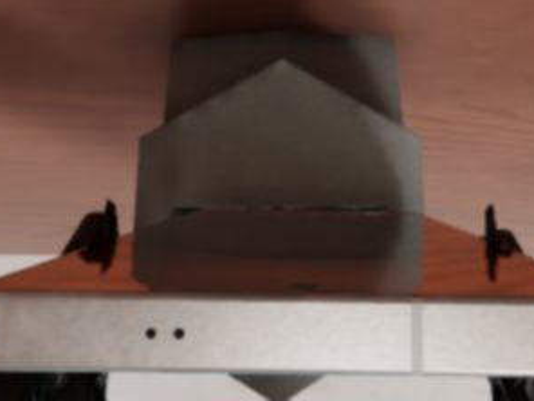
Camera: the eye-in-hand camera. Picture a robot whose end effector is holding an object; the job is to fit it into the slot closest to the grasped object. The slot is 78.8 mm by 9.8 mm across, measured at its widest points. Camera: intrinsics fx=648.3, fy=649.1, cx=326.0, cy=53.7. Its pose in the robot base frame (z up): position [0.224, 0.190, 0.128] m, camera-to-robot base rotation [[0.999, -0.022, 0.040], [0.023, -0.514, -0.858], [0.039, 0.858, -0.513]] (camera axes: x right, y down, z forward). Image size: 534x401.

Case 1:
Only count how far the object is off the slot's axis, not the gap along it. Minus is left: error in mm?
10 mm
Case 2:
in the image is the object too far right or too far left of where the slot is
too far right
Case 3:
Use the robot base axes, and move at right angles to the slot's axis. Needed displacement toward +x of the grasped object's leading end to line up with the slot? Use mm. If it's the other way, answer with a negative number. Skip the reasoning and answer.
-10
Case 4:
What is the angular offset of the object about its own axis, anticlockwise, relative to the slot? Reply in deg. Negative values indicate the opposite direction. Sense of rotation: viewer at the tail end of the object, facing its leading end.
-1
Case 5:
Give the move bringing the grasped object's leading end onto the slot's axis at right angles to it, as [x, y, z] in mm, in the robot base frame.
[-10.2, 0.2, -0.7]
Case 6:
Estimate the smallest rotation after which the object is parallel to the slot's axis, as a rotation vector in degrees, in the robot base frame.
[-5, 0, -1]
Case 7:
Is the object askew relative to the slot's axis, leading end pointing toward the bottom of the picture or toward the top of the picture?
up
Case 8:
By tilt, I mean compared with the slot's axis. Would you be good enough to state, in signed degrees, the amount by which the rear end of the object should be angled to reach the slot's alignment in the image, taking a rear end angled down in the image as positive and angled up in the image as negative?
-5°
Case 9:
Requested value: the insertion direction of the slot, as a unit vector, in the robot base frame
[0.00, -0.96, -0.27]
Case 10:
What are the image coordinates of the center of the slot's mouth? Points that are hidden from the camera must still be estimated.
(280, 220)
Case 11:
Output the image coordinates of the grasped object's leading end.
(308, 221)
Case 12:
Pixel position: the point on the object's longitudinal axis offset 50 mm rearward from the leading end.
(307, 235)
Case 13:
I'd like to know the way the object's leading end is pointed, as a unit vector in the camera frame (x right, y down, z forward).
[-0.02, 0.18, 0.98]
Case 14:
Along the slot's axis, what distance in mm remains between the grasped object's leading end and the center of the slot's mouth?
Can't tell exactly when looking along the axis: roughly 0 to 12 mm. A look from the side would settle it.
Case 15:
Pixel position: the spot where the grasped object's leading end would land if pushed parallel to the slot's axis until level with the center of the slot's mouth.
(308, 221)
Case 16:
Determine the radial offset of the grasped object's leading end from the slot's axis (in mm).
10 mm
